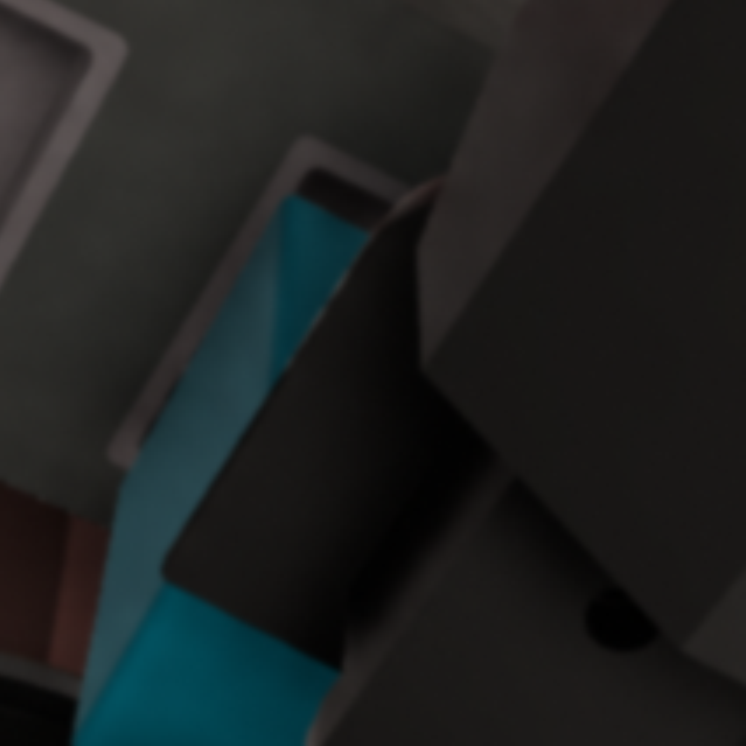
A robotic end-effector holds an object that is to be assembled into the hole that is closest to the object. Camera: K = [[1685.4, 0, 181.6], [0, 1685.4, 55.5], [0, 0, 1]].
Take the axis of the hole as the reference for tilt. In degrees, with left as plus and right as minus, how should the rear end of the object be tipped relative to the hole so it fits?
-3°
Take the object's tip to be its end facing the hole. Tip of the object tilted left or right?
Right
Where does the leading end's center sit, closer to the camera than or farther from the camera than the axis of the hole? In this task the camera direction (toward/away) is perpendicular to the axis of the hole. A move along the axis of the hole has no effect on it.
Closer
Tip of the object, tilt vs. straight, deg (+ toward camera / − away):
-6°
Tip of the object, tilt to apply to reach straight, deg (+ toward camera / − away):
6°
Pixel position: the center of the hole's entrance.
[387, 397]
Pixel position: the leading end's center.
[374, 435]
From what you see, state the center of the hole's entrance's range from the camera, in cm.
19.0 cm
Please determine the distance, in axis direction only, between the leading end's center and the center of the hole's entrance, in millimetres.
9.1
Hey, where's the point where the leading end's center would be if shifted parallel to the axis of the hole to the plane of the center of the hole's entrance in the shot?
[367, 381]
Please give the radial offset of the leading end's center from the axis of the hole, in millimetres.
3.2
